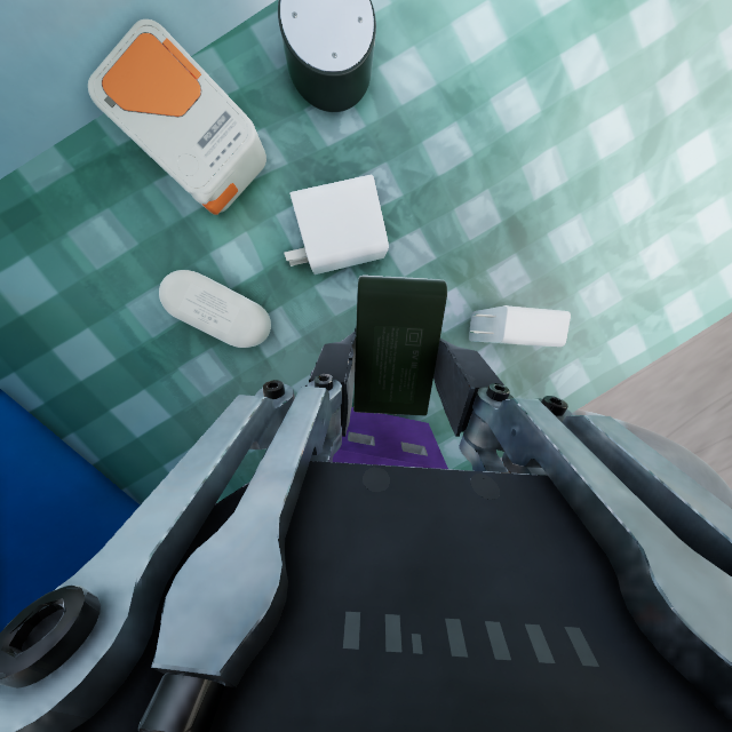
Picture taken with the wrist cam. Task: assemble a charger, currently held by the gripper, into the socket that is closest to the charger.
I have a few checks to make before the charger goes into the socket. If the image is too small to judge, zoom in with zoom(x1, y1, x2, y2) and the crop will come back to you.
zoom(310, 330, 480, 500)
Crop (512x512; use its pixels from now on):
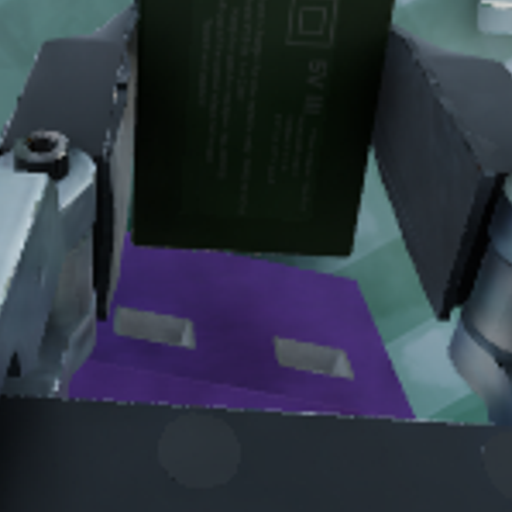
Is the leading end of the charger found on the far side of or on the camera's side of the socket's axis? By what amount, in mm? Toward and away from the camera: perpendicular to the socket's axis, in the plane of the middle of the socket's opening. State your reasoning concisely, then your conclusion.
Leading end at (224, 246), socket at (154, 326)
Gap along the axis ≈ 24.3 mm
Pushed straight in, it lands at (193, 335)
Its miss has a component of 6.1 px away from the camera
Scale that way ≈ 2.97 px/mm
Offset = 6.1 / 2.97 = 2.1 mm
So: Far side, 2.1 mm
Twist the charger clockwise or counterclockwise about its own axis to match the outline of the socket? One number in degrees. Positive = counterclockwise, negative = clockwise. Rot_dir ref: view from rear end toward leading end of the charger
3
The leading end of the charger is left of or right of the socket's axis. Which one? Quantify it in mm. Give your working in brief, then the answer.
Leading end at (224, 246), socket at (154, 326)
Gap along the axis ≈ 24.3 mm
Pushed straight in, it lands at (193, 335)
Its miss has a component of 39.2 px right
Scale that way ≈ 4.53 px/mm
Offset = 39.2 / 4.53 = 8.7 mm
So: Right, 8.7 mm
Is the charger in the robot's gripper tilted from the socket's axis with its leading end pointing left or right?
Right
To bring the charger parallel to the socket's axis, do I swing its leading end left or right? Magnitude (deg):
Left, 12°
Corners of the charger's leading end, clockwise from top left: (191, 236), (256, 239), (259, 256), (191, 252)
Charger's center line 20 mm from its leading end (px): (232, 159)
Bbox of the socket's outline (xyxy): [119, 307, 190, 346]
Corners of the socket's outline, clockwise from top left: (120, 307), (188, 321), (190, 346), (119, 332)
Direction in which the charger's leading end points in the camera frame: [-0.05, 0.93, 0.37]
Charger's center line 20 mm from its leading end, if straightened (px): (253, 164)
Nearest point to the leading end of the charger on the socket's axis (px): (183, 236)
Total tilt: 12°
